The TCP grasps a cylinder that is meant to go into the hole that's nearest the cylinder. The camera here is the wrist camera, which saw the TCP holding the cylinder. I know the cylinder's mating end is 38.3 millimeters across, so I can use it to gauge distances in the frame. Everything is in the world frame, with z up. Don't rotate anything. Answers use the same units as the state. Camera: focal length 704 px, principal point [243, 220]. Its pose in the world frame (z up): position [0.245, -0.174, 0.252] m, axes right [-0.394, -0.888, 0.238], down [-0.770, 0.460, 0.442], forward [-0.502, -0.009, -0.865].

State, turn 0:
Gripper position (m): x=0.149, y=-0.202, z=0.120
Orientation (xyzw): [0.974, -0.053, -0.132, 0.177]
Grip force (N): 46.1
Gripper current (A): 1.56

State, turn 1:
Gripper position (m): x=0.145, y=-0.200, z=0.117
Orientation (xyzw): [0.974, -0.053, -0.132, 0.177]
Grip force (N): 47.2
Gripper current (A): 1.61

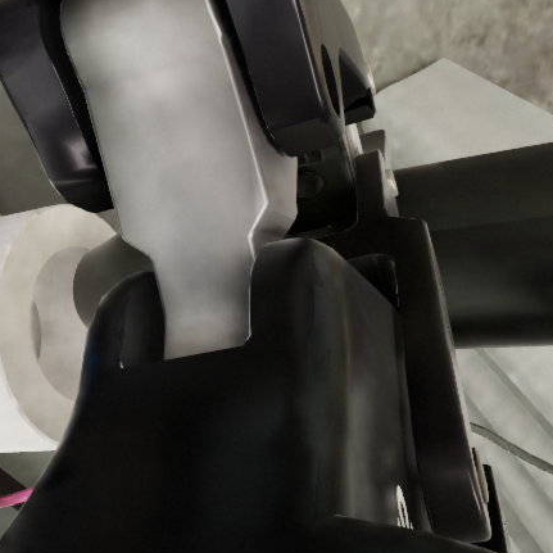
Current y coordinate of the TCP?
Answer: -0.200 m

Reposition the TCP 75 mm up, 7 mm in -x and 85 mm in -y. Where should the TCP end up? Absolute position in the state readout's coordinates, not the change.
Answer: x=0.138, y=-0.285, z=0.192

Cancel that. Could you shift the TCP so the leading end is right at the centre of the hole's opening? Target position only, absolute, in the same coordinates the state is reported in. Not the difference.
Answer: x=0.144, y=-0.193, z=0.125
